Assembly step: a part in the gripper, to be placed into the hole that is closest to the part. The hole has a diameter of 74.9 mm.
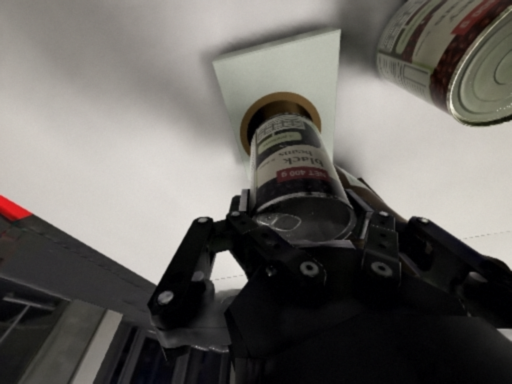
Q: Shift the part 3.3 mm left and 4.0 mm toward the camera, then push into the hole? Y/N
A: No. Tilt the part's rear end 4.9° toward the camera, pivoting on its leading end. Then make that move, and guide it straight in.
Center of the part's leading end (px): (284, 144)
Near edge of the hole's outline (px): (274, 101)
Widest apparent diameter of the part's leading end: 68 px
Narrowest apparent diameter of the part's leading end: 56 px
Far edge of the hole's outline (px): (284, 162)
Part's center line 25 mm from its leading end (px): (287, 159)
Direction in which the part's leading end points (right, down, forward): [-0.01, -0.73, 0.68]
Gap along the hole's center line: 16.4 mm
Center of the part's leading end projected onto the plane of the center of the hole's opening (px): (283, 137)
